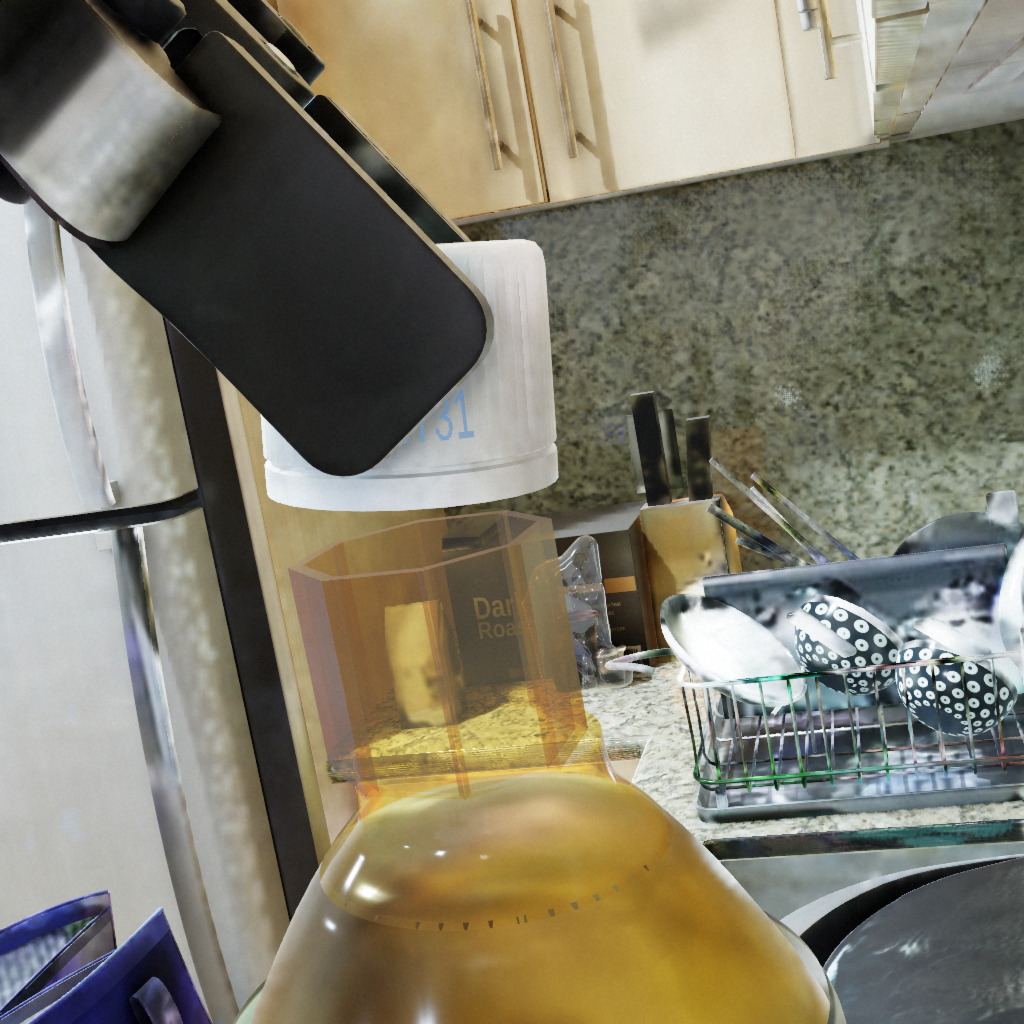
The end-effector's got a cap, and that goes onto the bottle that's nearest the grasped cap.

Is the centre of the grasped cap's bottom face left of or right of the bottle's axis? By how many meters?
0.0004 m right
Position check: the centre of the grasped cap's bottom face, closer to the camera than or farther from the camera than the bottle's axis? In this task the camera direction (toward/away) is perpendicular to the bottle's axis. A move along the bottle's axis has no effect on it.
Farther
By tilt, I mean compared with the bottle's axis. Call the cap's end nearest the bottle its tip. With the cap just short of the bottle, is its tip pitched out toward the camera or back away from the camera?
Back away from the camera
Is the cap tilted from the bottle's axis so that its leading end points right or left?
Left
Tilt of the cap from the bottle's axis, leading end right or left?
Left
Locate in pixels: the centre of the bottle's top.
(419, 542)
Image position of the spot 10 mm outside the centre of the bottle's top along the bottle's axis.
(401, 445)
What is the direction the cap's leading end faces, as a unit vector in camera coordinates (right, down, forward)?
[0.06, 0.98, 0.19]
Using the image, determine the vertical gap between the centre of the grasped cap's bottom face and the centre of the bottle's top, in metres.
0.0047
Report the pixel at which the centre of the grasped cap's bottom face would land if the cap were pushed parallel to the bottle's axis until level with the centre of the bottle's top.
(421, 526)
